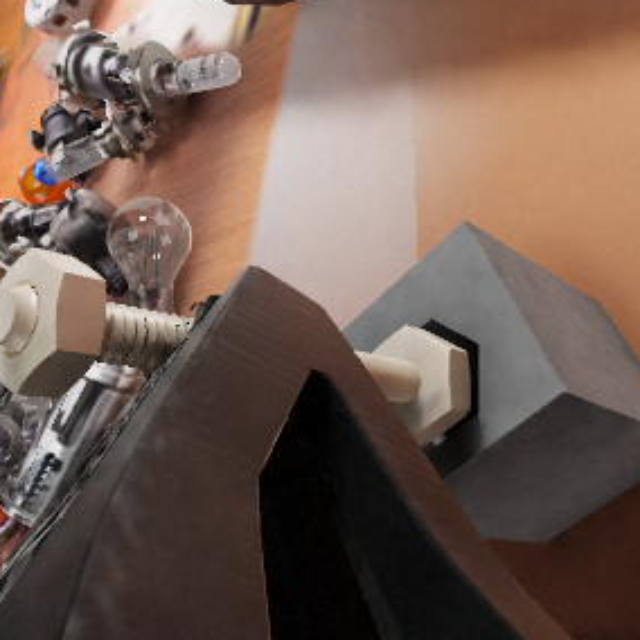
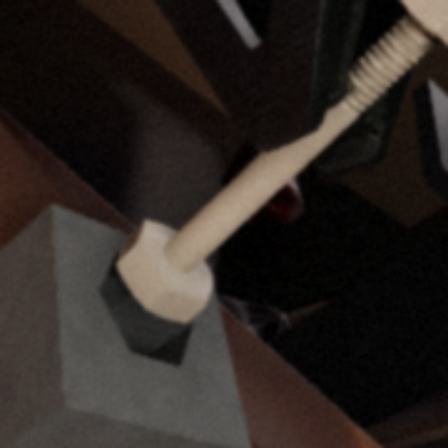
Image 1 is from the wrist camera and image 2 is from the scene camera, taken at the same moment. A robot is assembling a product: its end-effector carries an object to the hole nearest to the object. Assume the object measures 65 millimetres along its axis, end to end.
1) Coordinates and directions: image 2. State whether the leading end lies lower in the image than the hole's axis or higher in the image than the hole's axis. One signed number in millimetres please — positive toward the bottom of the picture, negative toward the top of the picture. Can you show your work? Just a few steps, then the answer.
Leading end at (153, 281), hole at (147, 307)
Gap along the axis ≈ 3.7 mm
Pushed straight in, it lands at (139, 292)
Its miss has a component of 17.4 px toward the top of the picture
Scale that way ≈ 6.21 px/mm
Offset = 17.4 / 6.21 = 2.8 mm
Final answer: -2.8

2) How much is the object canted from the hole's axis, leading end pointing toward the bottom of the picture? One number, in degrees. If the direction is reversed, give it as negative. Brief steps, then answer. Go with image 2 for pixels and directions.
Leading end at (153, 281)
50 mm back along its center line: (377, 69)
If it were straight, that would be at (395, 99)
The difference has a component of 35.5 px toward the top of the picture
At about 7.54 px/mm, that's 35.5 / 7.54 = 4.7 mm
Its rear end leans asin(4.7 / 50) = 5° that way, so its leading end points toward the bottom of the picture
Final answer: +5

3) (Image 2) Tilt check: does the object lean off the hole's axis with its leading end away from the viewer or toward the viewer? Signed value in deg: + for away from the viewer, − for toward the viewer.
-5
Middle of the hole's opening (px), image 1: (430, 383)
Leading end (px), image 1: (428, 386)
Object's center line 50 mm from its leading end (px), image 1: (153, 340)
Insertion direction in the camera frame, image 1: [0.65, 0.29, 0.70]
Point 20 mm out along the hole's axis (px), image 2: (231, 246)
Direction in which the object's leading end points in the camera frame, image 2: [-0.59, 0.69, 0.42]
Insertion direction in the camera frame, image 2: [-0.60, 0.61, 0.51]
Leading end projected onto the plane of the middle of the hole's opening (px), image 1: (442, 390)
